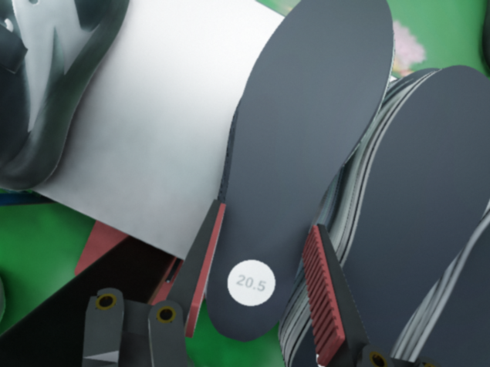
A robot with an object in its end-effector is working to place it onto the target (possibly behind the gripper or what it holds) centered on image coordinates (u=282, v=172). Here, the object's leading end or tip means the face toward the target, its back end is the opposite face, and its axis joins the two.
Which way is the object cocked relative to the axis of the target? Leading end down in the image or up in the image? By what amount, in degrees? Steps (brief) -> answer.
Leading end at (279, 168)
10 mm back along its center line: (282, 169)
If it were straight, that would be at (282, 169)
The difference has a component of 0.5 px up in the image
At about 1.74 px/mm, that's 0.5 / 1.74 = 0.3 mm
Its back end leans asin(0.3 / 10) = 2° that way, so its leading end points down in the image
=> down, 2°

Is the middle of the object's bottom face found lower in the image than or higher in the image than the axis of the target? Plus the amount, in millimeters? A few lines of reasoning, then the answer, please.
Leading end at (279, 168), target at (282, 172)
Gap along the axis ≈ 4.1 mm
Pushed straight on, it lands at (278, 167)
Its miss has a component of 4.7 px up in the image
Scale that way ≈ 1.6 px/mm
Offset = 4.7 / 1.6 = 2.9 mm
=> higher, 2.9 mm

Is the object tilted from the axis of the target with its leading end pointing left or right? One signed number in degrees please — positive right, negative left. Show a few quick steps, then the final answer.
Leading end at (279, 168)
10 mm back along its center line: (282, 169)
If it were straight, that would be at (282, 169)
The difference has a component of 0.1 px left
At about 1.74 px/mm, that's 0.1 / 1.74 = 0.1 mm
Its back end leans asin(0.1 / 10) = 1° that way, so its leading end points right
=> 1
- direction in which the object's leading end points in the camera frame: [-0.01, -0.12, 0.99]
